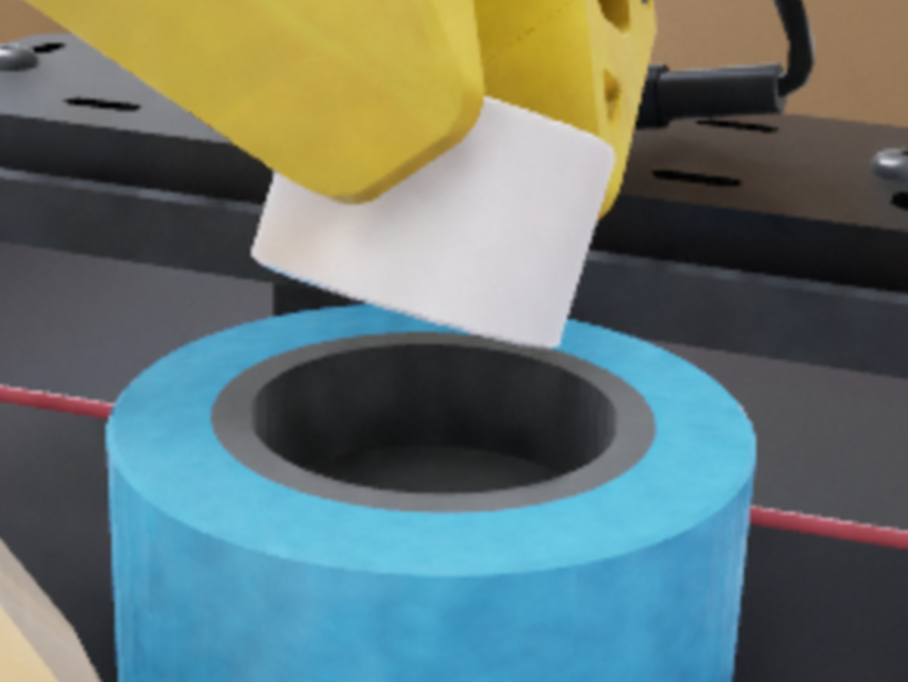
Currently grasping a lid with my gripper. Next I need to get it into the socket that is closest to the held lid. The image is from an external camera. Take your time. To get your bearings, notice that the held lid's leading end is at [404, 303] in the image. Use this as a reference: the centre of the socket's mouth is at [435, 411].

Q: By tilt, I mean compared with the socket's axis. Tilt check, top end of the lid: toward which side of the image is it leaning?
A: Right
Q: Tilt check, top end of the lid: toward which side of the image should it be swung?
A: Left
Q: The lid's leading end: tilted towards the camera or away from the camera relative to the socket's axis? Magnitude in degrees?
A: 16.6° towards
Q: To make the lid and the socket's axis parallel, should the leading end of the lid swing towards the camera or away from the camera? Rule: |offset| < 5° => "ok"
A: away
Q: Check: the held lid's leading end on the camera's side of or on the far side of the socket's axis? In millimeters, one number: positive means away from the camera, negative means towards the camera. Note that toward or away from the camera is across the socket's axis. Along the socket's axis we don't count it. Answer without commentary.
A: -0.5
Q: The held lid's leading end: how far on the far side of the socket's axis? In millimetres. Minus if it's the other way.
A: -0.5
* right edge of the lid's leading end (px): [556, 349]
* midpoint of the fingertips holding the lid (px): [496, 202]
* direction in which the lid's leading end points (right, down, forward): [-0.29, 0.96, 0.06]
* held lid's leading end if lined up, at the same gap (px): [438, 302]
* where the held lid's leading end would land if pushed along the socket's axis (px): [402, 412]
